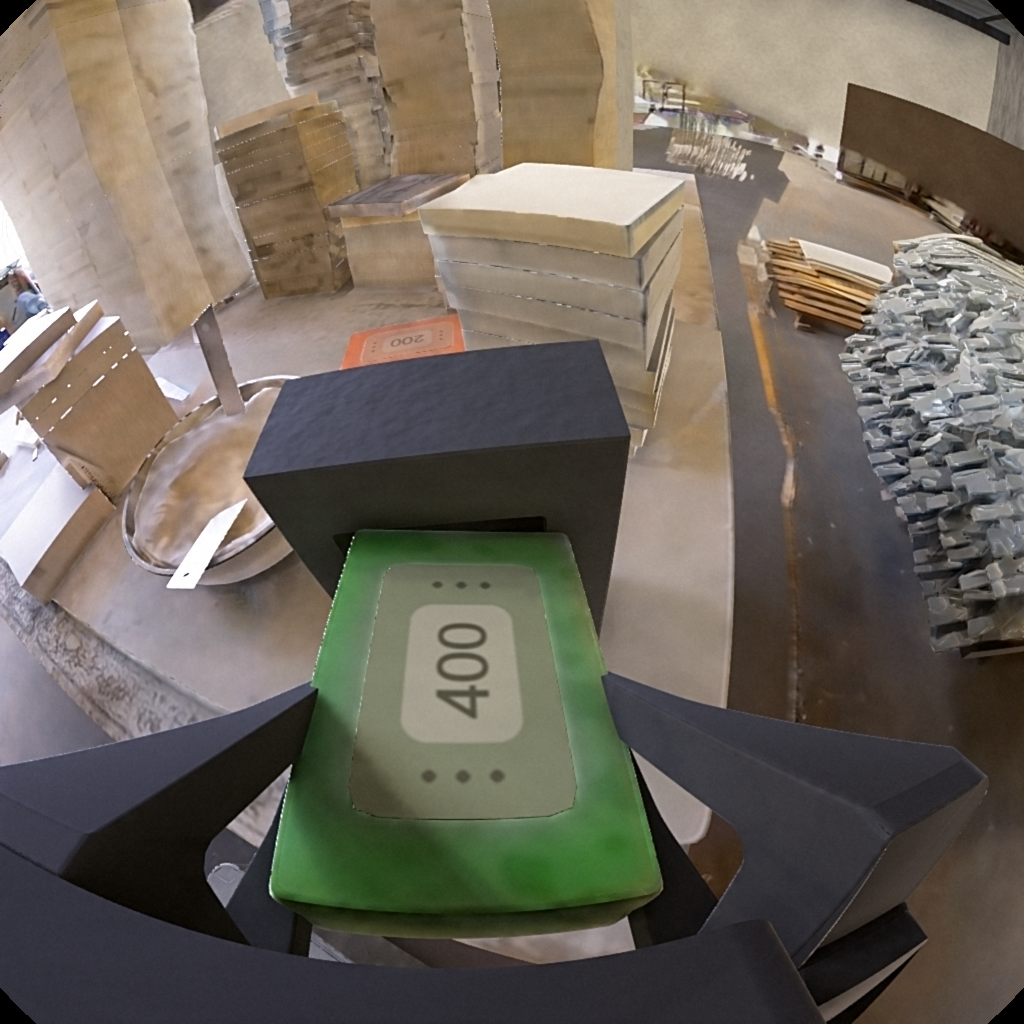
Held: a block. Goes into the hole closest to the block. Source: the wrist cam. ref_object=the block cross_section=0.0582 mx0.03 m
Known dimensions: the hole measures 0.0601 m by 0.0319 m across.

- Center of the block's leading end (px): [460, 572]
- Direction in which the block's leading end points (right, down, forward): [-0.08, -0.53, 0.84]
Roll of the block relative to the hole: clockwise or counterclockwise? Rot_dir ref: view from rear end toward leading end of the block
Clockwise
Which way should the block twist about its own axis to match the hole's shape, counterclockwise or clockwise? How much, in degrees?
10° counterclockwise
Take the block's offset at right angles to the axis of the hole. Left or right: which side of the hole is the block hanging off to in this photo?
right
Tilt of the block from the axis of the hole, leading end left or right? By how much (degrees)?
0°
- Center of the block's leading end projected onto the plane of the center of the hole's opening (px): [461, 557]
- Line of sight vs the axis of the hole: 57°
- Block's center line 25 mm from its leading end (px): [460, 636]
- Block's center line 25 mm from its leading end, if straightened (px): [460, 653]
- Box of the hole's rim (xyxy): [329, 514, 549, 590]
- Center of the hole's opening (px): [444, 557]
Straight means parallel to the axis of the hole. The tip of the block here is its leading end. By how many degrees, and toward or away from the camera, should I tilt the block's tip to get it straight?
19 degrees, toward the camera.
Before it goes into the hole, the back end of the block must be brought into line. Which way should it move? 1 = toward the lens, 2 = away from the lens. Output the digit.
2
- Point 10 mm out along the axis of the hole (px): [443, 587]
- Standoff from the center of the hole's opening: 5.0 mm
